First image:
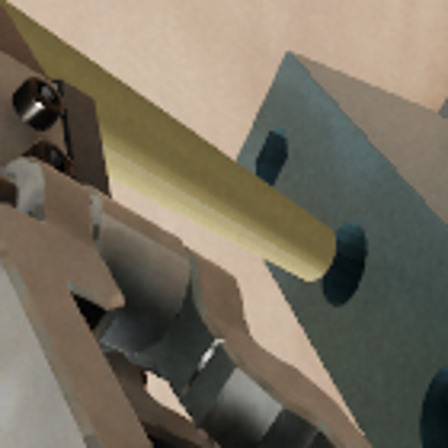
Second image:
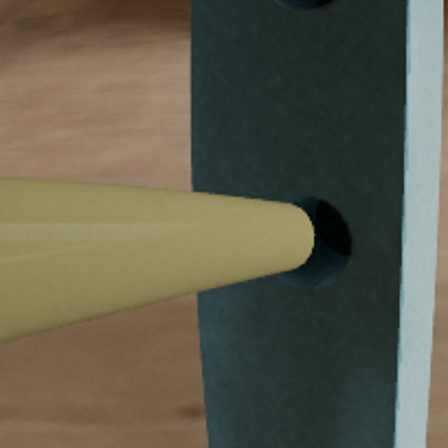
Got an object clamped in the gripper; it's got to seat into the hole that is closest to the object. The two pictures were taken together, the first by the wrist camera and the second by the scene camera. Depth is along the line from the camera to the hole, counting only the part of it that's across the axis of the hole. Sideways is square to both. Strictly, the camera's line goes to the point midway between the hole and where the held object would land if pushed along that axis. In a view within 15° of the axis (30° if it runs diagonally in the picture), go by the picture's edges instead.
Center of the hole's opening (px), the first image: (343, 263)
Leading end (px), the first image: (316, 253)
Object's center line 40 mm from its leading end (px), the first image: (121, 133)
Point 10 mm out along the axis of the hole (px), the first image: (289, 242)
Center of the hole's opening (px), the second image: (304, 243)
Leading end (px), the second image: (284, 237)
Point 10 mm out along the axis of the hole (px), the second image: (278, 256)
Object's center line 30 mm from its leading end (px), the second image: (104, 249)
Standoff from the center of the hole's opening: 6.1 mm
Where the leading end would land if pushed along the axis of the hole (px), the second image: (300, 229)
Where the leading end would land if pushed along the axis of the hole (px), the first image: (349, 266)
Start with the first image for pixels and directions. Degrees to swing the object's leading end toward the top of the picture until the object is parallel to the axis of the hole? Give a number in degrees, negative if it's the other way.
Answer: 8.4
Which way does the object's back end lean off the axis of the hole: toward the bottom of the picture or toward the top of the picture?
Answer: Up
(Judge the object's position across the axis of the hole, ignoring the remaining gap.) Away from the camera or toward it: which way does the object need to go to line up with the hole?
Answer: away
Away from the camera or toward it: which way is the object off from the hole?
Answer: toward
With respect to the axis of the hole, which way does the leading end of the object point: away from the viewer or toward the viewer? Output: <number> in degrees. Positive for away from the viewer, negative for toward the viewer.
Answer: 10.6
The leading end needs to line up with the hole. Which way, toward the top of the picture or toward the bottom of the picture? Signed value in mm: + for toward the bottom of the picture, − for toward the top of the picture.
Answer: 0.0
